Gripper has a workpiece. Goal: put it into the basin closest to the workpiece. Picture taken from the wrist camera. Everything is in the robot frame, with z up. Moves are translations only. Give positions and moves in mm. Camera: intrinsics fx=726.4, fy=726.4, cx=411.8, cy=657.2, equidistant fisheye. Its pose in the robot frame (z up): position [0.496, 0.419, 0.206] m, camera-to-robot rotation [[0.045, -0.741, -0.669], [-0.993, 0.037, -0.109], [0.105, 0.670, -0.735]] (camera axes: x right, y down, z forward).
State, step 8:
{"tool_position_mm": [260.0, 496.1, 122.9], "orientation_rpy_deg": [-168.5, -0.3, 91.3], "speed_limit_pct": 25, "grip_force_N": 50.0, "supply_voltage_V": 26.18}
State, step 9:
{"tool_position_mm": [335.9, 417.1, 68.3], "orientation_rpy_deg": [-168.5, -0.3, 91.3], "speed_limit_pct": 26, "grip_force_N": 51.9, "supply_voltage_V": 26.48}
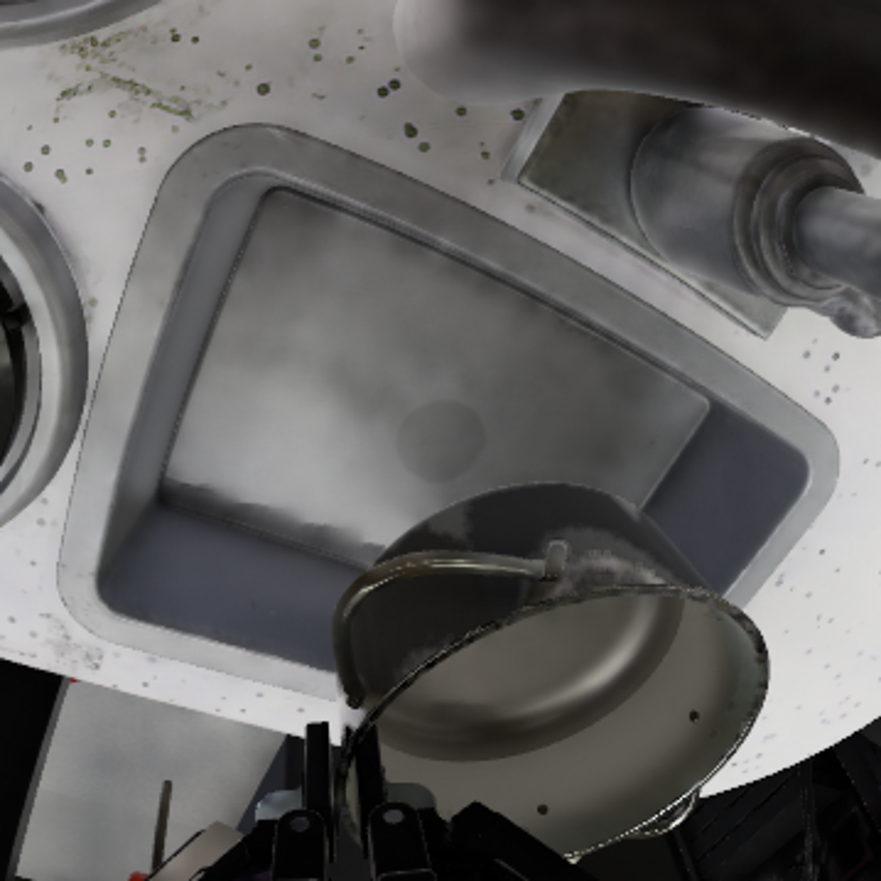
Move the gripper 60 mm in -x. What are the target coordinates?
[275.9, 417.1, 68.3]
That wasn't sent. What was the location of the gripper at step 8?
[260.0, 496.1, 122.9]
